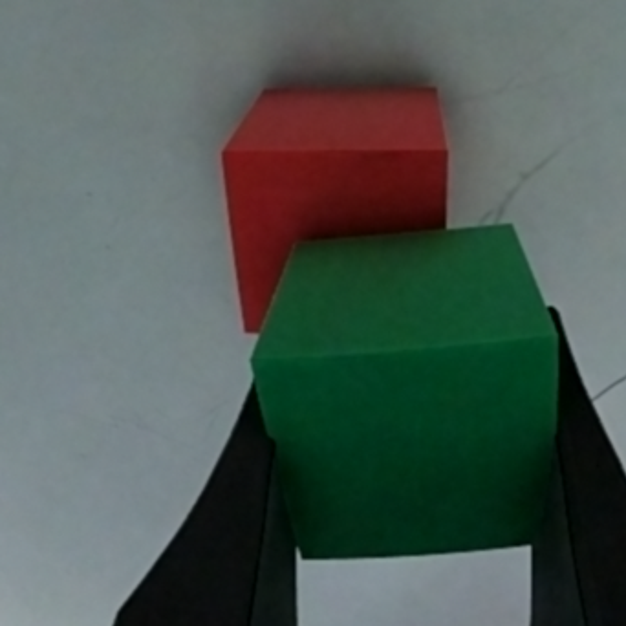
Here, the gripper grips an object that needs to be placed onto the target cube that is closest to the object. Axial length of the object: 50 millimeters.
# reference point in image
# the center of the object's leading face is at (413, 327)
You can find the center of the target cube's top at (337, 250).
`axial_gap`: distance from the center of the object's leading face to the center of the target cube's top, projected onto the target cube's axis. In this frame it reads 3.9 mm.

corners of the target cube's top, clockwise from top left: (219, 150), (449, 149), (443, 337), (243, 334)
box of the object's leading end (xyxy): [294, 222, 518, 415]
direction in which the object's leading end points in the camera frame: [0.02, -0.29, 0.96]
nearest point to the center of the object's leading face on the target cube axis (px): (335, 259)
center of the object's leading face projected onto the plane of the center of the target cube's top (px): (412, 318)
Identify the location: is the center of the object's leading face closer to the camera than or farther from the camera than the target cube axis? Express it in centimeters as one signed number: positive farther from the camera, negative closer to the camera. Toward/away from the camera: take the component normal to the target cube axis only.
1.76
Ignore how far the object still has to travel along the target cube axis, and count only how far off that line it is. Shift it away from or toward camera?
Toward
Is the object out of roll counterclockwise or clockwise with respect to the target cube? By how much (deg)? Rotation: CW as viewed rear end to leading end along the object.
5° counterclockwise
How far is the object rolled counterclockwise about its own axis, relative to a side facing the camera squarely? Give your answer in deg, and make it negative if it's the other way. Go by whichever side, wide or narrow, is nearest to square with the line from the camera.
4
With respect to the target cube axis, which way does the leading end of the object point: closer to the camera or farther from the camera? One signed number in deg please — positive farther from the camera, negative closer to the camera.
6
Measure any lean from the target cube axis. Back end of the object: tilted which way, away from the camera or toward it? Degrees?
Toward the camera, 6°
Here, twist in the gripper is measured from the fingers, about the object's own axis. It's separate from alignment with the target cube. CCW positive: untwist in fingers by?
-5°
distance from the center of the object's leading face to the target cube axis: 2.58 cm
